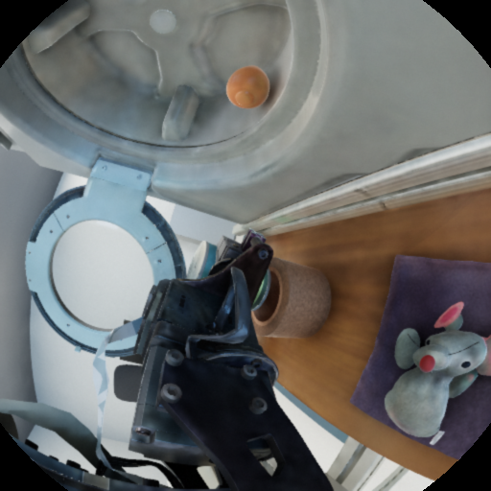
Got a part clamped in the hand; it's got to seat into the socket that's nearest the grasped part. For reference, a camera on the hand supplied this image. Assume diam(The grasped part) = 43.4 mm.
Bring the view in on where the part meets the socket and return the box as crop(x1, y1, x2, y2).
crop(150, 200, 310, 360)
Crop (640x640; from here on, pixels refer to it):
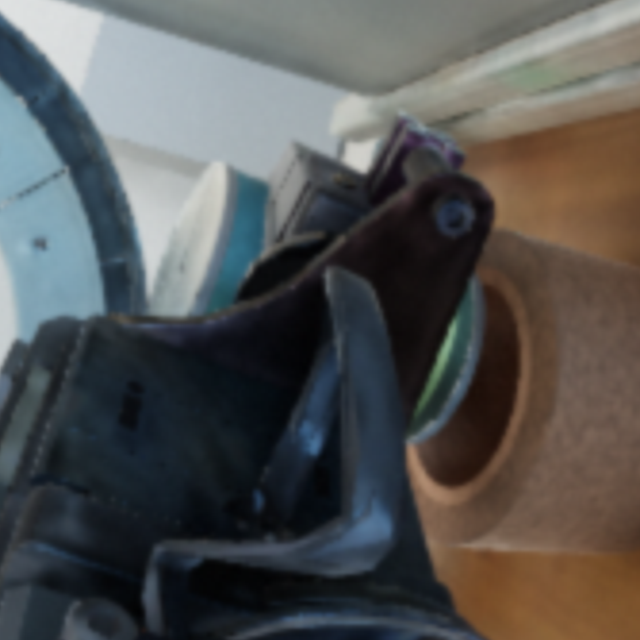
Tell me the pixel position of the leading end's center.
(425, 349)
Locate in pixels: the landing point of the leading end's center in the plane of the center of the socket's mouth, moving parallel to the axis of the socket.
(449, 354)
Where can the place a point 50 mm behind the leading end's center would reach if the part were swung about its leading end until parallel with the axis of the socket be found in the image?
(205, 300)
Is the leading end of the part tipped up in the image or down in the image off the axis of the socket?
down
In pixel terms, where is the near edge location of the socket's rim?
(516, 396)
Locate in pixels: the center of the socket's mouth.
(460, 384)
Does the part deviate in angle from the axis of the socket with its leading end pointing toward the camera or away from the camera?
away
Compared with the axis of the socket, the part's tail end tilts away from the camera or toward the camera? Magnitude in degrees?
toward, 3°
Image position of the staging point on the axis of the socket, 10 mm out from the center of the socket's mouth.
(419, 376)
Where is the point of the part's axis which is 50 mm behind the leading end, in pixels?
(215, 277)
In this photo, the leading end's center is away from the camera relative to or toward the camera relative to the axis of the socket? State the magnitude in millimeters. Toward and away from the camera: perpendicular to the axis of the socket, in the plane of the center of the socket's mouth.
away, 7.7 mm
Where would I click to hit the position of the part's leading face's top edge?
(452, 256)
